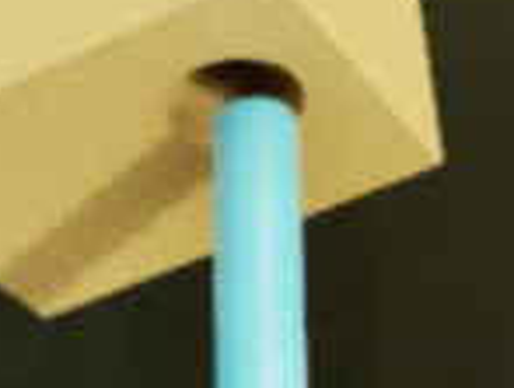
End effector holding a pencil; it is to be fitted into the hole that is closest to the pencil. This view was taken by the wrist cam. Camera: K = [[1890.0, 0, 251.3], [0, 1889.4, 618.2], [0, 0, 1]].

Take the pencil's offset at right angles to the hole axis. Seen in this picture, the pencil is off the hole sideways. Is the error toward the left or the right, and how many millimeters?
Toward the right, 1.8 mm
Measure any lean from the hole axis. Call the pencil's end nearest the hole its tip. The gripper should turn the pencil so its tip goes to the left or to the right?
So the tip goes to the left.
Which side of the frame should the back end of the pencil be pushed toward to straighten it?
Right
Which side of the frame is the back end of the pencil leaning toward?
Left
